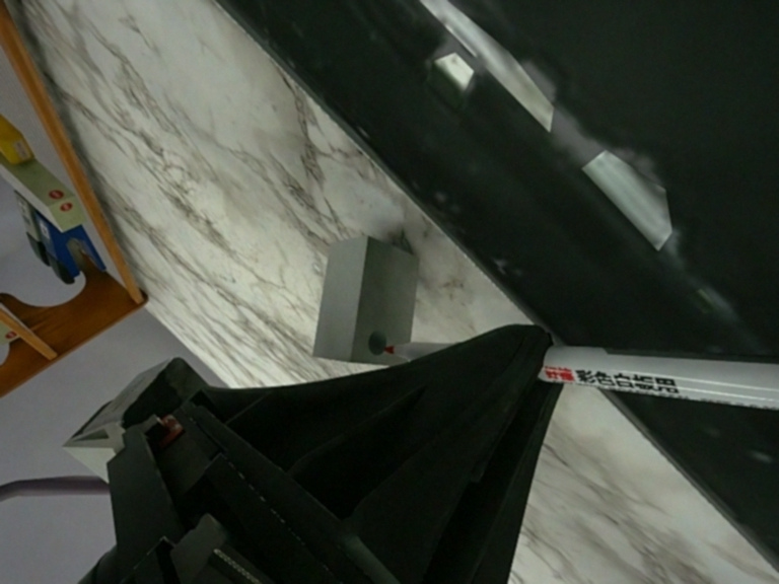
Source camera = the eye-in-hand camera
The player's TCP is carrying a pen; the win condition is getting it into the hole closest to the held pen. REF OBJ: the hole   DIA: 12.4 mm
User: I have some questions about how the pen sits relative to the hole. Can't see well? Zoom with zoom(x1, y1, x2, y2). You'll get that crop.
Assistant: zoom(310, 290, 460, 440)
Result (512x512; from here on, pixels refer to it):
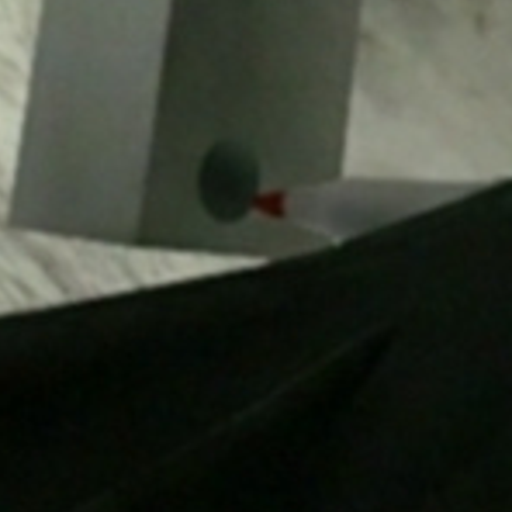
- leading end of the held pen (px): (254, 202)
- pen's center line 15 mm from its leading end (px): (344, 210)
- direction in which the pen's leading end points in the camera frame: [-0.72, 0.05, 0.69]
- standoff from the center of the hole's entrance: 15.0 mm
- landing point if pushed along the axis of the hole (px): (175, 193)
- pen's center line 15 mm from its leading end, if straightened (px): (343, 212)
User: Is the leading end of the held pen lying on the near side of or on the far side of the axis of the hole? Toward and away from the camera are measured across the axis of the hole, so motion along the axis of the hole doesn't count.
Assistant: near side
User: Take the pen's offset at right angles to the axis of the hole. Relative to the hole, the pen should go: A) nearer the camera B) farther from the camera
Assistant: B
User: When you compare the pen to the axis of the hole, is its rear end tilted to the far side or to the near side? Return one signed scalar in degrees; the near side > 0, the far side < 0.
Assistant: 0
